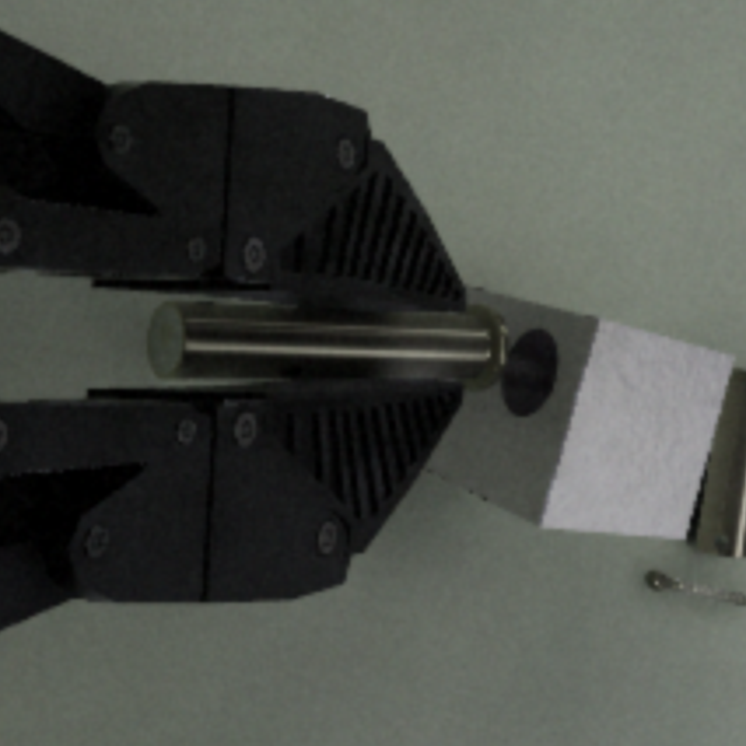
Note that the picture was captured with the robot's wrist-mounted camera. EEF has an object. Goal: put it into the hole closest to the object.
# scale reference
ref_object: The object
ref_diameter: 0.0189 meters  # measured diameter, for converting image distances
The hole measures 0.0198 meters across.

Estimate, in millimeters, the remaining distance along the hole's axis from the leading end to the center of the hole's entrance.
10 mm
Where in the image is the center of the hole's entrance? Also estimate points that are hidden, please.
[529, 372]
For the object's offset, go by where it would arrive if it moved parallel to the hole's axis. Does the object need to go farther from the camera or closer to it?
Closer to the camera, by 4 mm.
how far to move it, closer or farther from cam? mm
closer, 4 mm
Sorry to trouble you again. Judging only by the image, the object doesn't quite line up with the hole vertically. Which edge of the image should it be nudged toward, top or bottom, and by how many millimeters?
Bottom, 3 mm
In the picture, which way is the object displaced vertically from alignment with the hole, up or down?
Up
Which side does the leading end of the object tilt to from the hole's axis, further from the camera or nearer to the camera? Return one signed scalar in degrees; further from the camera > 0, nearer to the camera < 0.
6
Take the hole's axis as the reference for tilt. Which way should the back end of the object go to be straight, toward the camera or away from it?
Away from the camera, by 6°.
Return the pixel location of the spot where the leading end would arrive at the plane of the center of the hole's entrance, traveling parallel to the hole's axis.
[522, 356]
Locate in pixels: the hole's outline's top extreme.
[540, 328]
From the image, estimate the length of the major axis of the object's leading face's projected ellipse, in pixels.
87 px
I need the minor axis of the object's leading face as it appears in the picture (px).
56 px
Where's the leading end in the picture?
[482, 347]
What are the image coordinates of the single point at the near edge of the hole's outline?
[556, 378]
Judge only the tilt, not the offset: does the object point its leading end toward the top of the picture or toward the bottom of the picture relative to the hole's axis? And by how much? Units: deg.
up, 10 degrees
